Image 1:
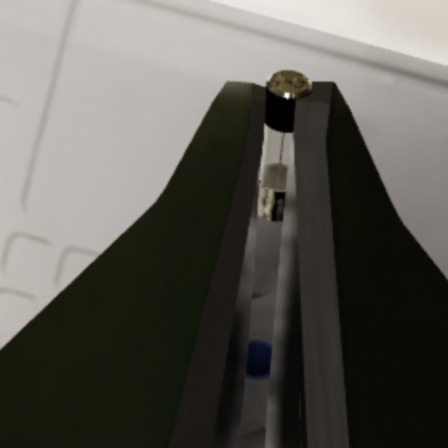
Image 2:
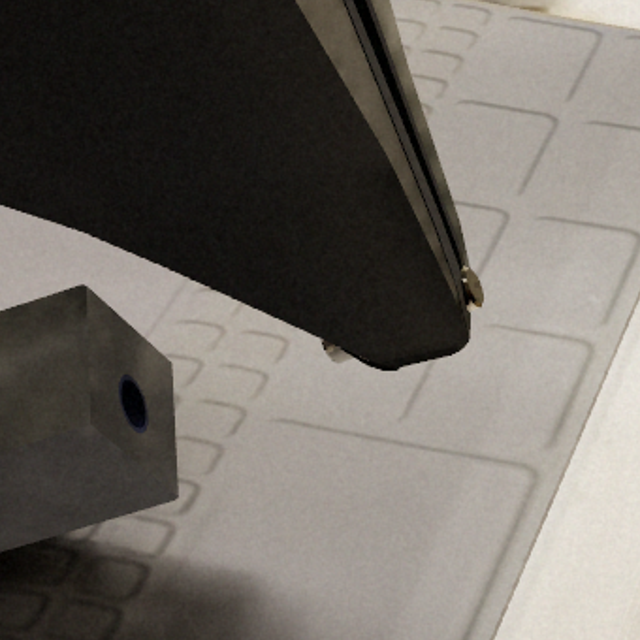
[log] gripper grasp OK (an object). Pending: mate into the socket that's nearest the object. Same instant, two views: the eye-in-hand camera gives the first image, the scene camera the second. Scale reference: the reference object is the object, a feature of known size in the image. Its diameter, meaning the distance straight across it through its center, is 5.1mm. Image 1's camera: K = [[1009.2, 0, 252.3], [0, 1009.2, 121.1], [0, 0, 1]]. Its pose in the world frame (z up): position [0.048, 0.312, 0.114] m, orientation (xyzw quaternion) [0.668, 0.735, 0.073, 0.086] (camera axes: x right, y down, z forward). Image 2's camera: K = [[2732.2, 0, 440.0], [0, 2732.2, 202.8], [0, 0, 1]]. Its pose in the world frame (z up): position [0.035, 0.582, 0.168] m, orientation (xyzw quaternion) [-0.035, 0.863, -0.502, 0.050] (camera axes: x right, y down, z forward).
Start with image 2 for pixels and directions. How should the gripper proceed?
Swing the object's back end 4 degrees down in the image and 2 degrees away from the camera, pivoting on its leading end. Then push it straight in.
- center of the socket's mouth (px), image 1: [255, 359]
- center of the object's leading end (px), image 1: [274, 209]
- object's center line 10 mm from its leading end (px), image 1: [281, 147]
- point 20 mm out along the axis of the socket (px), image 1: [268, 248]
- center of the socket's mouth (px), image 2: [133, 403]
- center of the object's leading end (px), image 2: [329, 344]
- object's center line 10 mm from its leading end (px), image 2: [403, 314]
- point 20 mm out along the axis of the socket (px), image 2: [282, 357]
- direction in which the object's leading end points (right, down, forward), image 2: [-0.88, 0.36, 0.32]
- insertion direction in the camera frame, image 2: [-0.91, 0.29, 0.28]
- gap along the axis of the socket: 26.2 mm
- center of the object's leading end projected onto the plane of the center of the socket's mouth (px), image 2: [133, 405]
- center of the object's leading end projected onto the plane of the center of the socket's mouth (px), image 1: [257, 359]
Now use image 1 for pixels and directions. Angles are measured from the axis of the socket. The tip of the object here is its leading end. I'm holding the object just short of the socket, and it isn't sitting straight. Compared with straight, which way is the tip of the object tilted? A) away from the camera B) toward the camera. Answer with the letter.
A
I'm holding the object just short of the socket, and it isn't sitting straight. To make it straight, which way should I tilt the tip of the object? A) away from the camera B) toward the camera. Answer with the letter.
B
